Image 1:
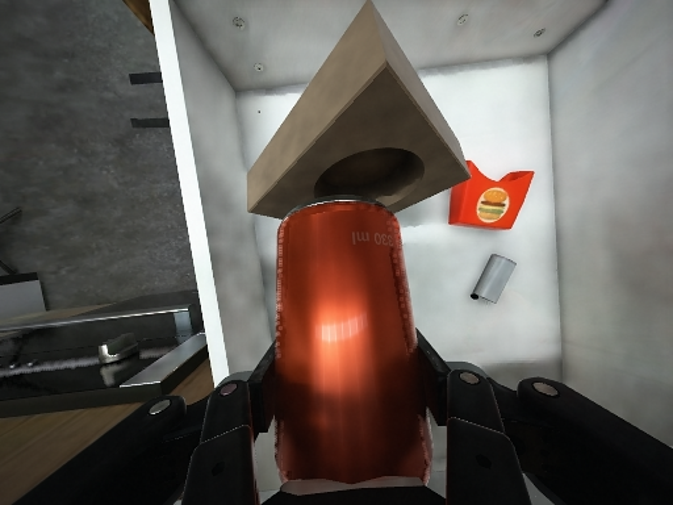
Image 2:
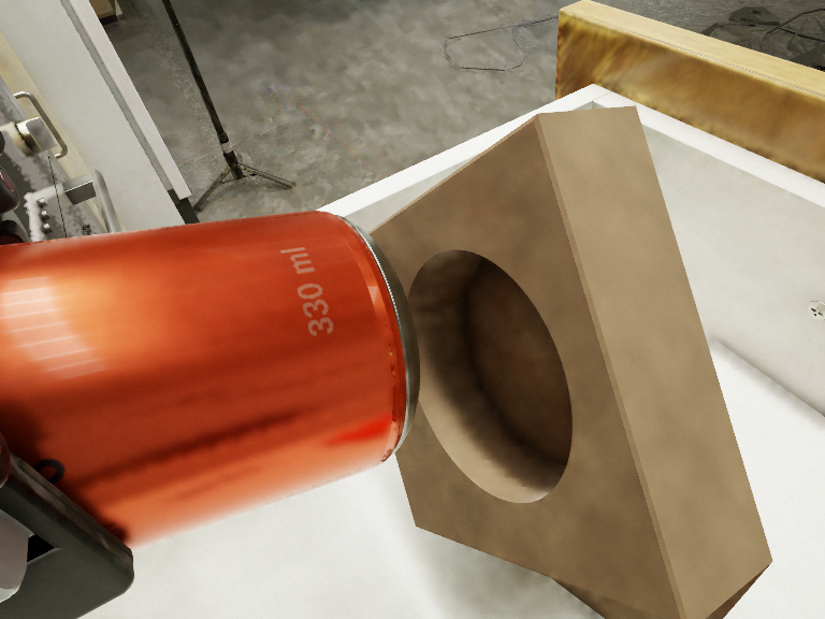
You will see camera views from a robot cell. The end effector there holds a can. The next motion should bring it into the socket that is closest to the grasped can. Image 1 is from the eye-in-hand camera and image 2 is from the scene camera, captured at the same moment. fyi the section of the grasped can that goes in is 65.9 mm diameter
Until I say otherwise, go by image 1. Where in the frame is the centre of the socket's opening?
[367, 189]
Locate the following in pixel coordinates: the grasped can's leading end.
[337, 218]
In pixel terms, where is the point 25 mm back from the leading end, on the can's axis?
[340, 260]
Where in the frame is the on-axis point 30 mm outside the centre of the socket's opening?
[375, 234]
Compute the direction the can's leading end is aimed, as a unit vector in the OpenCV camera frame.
[-0.07, -0.97, 0.25]
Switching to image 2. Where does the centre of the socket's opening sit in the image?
[473, 377]
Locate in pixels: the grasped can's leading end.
[371, 332]
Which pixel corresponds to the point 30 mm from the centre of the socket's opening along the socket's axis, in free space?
[371, 414]
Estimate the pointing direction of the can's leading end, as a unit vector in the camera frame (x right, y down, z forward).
[0.87, -0.19, 0.45]
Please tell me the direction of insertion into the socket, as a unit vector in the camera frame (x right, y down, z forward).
[0.84, -0.23, 0.49]
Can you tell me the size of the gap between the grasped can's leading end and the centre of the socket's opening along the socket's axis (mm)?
18.7
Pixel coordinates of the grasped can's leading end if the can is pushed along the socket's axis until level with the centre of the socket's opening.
[431, 315]
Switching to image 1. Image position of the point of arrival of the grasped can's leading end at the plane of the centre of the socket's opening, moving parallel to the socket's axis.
[332, 189]
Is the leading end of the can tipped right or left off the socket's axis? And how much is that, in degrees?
4° right
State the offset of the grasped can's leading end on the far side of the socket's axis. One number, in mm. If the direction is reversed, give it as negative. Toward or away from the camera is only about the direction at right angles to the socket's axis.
-7.3
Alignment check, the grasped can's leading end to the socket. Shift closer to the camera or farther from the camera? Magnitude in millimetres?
7.3 mm farther
